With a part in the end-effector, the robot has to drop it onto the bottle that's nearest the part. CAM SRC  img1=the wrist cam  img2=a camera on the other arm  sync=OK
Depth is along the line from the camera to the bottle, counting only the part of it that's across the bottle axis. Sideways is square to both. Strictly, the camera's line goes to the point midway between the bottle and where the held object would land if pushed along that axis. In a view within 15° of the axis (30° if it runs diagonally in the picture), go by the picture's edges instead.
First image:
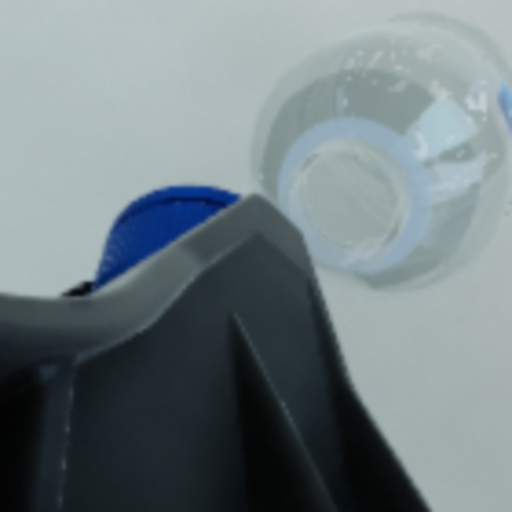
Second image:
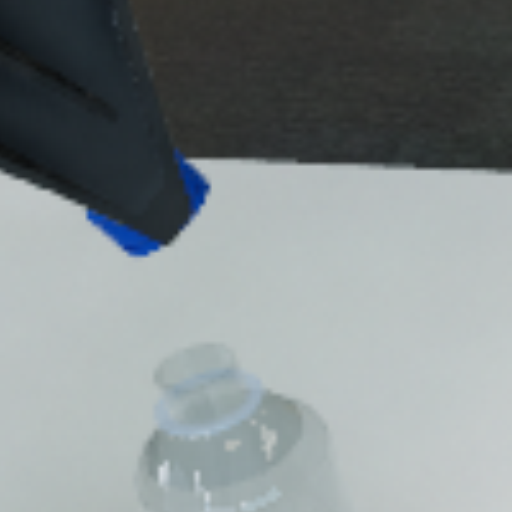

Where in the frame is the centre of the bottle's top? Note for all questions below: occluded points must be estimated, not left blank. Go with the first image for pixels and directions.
[339, 212]
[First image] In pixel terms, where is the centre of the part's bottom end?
[200, 261]
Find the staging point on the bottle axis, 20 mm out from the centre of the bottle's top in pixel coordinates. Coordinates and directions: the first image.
[314, 243]
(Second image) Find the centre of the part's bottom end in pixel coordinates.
[168, 216]
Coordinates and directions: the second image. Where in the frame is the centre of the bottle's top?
[194, 366]
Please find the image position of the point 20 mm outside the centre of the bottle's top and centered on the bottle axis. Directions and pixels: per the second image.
[170, 309]
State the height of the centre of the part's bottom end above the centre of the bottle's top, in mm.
42 mm
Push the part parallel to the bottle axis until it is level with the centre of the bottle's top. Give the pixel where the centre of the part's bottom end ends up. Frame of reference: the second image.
[218, 341]
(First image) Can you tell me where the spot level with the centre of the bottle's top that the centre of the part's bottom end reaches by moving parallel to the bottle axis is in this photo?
[276, 192]
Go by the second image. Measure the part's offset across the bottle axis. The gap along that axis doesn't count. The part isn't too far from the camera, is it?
Yes, it is.
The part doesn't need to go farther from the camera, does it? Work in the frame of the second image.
No, it doesn't.
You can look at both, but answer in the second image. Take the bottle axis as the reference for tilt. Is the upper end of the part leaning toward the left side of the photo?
Yes
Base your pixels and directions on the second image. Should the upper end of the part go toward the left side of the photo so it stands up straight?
No
